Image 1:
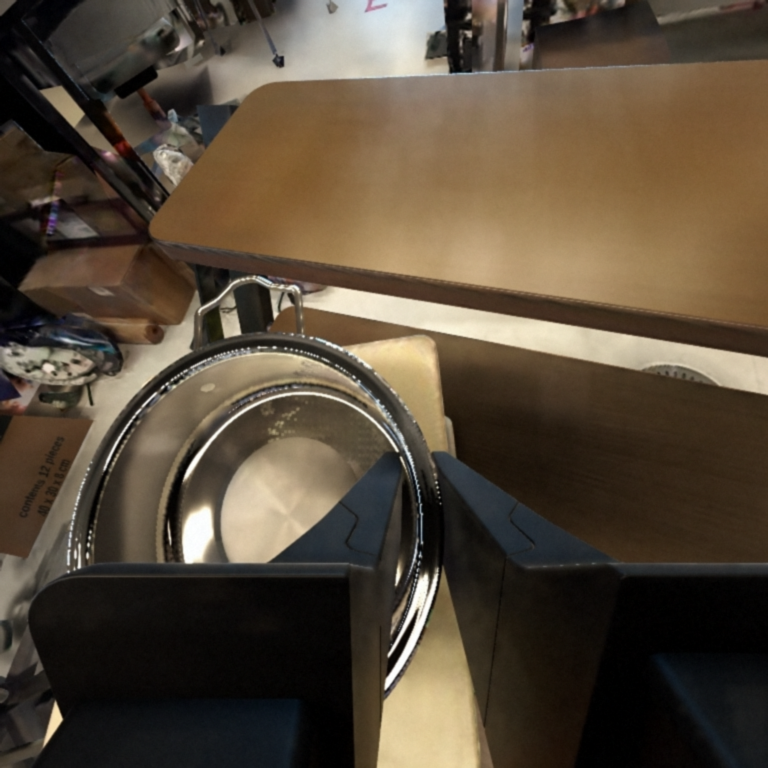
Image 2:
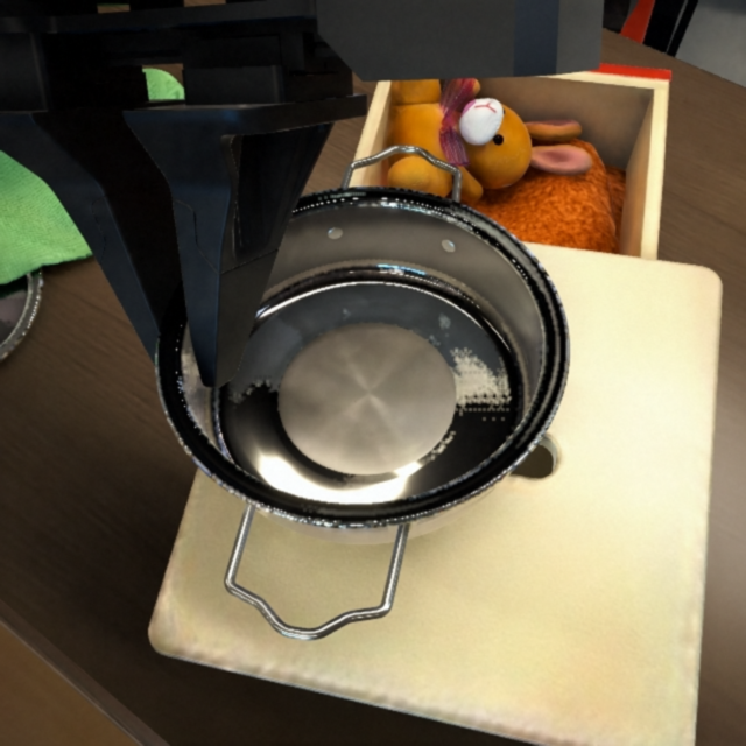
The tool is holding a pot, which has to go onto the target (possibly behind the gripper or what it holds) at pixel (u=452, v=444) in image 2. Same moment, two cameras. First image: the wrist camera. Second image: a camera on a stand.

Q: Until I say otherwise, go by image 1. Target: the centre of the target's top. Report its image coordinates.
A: [259, 522]

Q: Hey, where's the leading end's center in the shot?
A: [291, 514]

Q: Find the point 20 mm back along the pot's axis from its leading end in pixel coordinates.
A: [258, 518]

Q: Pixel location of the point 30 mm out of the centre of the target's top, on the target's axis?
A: [212, 512]

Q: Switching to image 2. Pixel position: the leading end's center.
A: [367, 395]

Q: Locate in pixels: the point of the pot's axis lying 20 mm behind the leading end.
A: [363, 354]

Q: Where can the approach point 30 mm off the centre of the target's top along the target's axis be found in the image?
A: [454, 408]

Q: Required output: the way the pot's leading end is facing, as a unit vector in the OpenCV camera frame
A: [0.04, 0.54, 0.84]

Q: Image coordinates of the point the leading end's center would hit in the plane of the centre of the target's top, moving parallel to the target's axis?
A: [373, 424]

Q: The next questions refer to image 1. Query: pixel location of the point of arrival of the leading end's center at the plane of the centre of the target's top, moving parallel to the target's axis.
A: [319, 522]

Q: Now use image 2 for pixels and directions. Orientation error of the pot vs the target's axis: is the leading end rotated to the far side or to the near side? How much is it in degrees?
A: near side, 9.6°

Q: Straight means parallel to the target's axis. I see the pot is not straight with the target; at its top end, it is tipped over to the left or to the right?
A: It is tipped to the right.

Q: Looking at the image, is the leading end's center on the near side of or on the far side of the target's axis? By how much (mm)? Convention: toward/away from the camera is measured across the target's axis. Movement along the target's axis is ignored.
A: far side, 8 mm

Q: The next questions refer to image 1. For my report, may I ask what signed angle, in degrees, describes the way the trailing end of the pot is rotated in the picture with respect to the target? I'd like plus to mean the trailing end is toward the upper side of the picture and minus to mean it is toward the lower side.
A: -9.5°

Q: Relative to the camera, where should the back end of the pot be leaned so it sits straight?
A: Away from the camera
